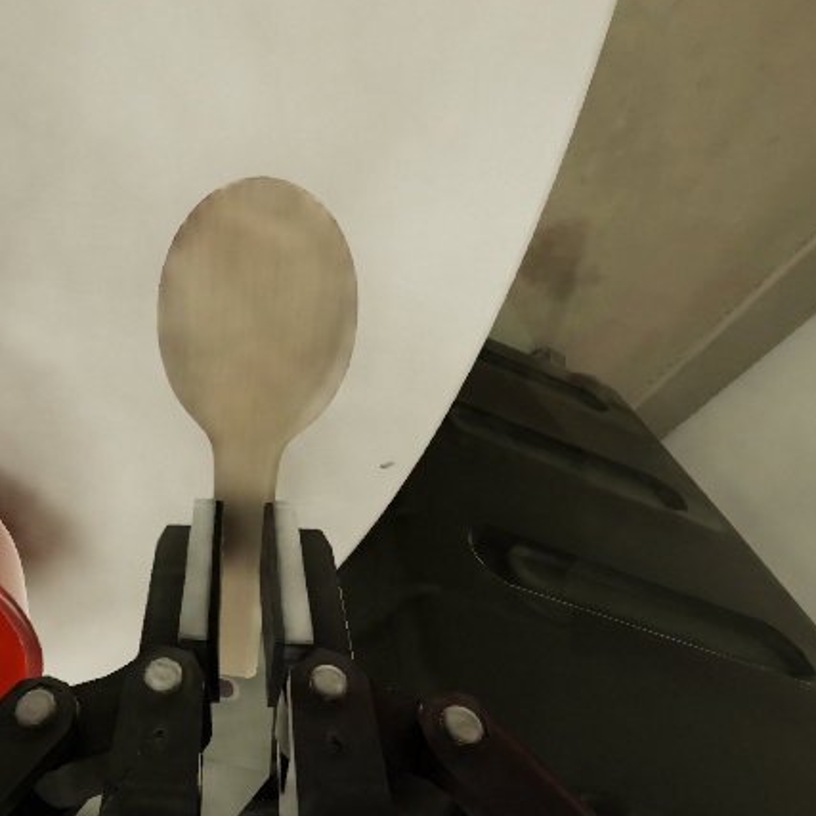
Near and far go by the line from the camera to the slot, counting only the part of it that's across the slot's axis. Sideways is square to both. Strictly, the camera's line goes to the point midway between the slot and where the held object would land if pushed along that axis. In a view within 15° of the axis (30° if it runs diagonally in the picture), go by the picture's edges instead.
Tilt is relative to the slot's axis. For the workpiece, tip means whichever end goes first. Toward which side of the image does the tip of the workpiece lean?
Right
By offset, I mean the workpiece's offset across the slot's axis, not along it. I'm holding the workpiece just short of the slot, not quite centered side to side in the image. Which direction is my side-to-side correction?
Leftward.
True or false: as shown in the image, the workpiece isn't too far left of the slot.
True
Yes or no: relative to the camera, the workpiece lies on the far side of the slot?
No
